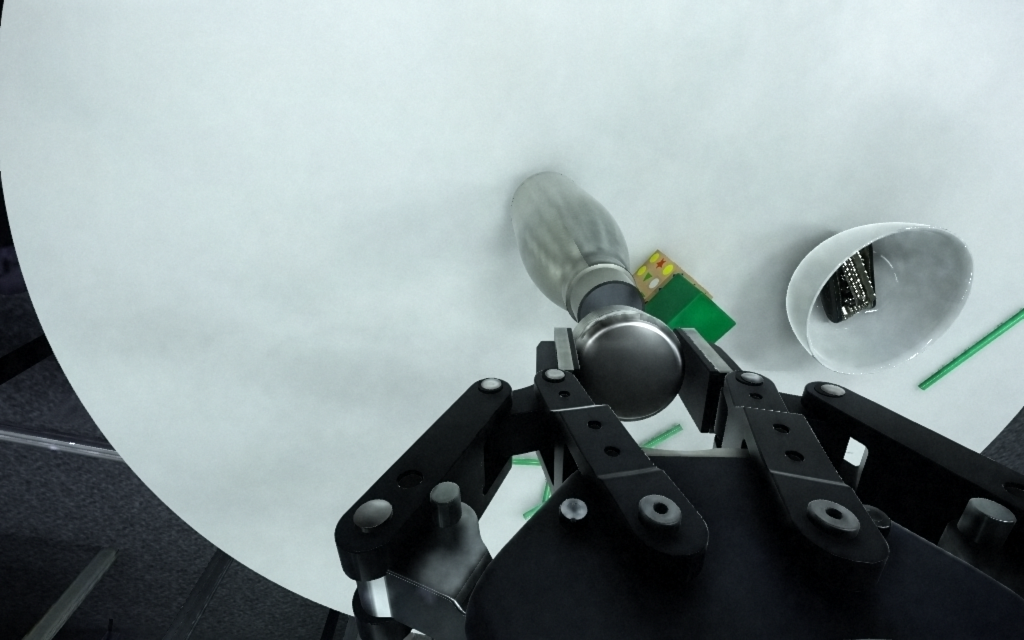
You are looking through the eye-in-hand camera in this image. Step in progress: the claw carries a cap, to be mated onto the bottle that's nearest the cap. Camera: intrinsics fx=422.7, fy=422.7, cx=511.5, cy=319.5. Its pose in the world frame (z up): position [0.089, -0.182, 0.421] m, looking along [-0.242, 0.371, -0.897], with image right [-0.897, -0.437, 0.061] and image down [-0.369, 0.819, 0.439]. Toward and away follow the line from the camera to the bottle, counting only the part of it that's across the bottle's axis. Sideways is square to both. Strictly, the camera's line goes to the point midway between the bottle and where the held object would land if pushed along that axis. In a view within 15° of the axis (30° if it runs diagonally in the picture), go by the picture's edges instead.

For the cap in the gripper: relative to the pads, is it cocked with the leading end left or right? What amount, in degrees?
0 degrees
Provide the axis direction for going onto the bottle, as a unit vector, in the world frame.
[0.00, 0.00, -1.00]
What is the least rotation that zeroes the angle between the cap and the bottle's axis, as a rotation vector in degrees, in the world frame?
[-14, -14, 0]
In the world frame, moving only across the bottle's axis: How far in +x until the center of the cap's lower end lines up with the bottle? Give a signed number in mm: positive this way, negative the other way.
-4.7
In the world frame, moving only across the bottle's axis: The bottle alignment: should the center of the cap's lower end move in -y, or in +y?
-y
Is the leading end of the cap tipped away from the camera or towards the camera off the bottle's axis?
away
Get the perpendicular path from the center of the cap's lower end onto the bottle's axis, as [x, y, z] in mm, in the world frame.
[-4.7, -5.7, 0.0]
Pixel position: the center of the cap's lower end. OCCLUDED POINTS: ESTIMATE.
(615, 353)
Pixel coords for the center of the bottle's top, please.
(611, 312)
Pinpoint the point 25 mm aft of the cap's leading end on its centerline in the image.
(629, 369)
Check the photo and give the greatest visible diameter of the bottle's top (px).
71 px
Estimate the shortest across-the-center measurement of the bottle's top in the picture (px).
59 px
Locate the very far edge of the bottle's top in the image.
(626, 338)
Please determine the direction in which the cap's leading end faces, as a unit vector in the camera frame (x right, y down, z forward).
[0.05, -0.14, 0.99]
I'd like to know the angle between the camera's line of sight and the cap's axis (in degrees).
16 degrees
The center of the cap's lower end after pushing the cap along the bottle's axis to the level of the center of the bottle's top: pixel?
(596, 319)
